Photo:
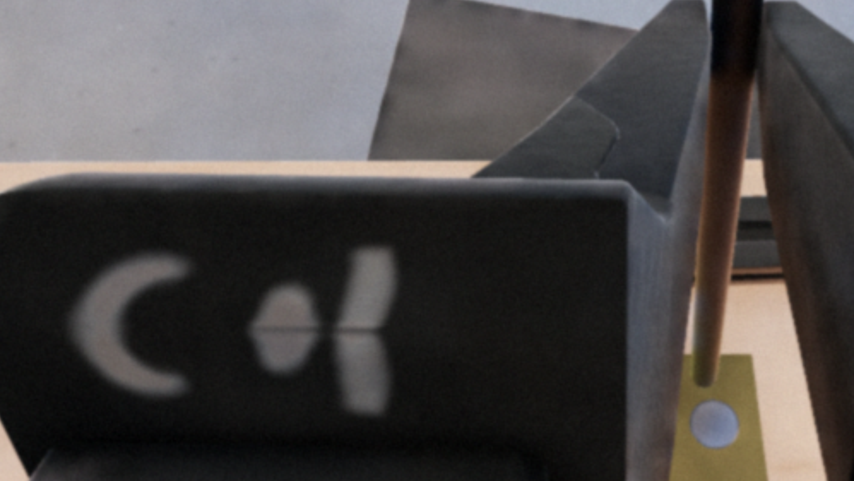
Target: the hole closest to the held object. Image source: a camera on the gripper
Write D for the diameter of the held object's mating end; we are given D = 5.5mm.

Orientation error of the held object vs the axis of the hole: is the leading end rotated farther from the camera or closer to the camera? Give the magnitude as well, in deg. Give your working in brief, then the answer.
If it were straight, the held object would be seen about 27° from end-on
It's seen about 26° from end-on
Its rear end leans 27 - 26 = 1° closer to the camera, so its leading end points farther from the camera
=> Farther, 1 deg
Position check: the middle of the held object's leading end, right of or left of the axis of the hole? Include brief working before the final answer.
Leading end at (703, 378), hole at (714, 423)
Gap along the axis ≈ 12.6 mm
Pushed straight in, it lands at (695, 408)
Its miss has a component of 22.3 px left
Scale that way ≈ 5.23 px/mm
Offset = 22.3 / 5.23 = 4.3 mm
=> Left
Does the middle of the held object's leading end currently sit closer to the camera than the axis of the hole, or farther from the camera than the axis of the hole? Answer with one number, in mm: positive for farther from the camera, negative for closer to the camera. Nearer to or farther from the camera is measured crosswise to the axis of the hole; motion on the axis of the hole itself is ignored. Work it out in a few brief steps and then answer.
Leading end at (703, 378), hole at (714, 423)
Gap along the axis ≈ 12.6 mm
Pushed straight in, it lands at (695, 408)
Its miss has a component of 8.4 px farther from the camera
Scale that way ≈ 4.98 px/mm
Offset = 8.4 / 4.98 = 1.7 mm
=> +1.7
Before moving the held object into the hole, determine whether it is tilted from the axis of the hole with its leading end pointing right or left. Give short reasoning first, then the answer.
Leading end at (703, 378)
50 mm back along its center line: (717, 220)
If it were straight, that would be at (744, 219)
The difference has a component of 25.0 px left
At about 6.83 px/mm, that's 25.0 / 6.83 = 3.7 mm
Its rear end leans asin(3.7 / 50) = 4° that way, so its leading end points right
=> Right
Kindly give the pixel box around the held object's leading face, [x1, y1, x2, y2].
[690, 365, 716, 390]
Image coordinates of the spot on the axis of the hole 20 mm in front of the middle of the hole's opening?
(729, 374)
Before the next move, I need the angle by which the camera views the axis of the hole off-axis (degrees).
25 deg
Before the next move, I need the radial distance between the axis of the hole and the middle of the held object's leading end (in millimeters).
4.6 mm
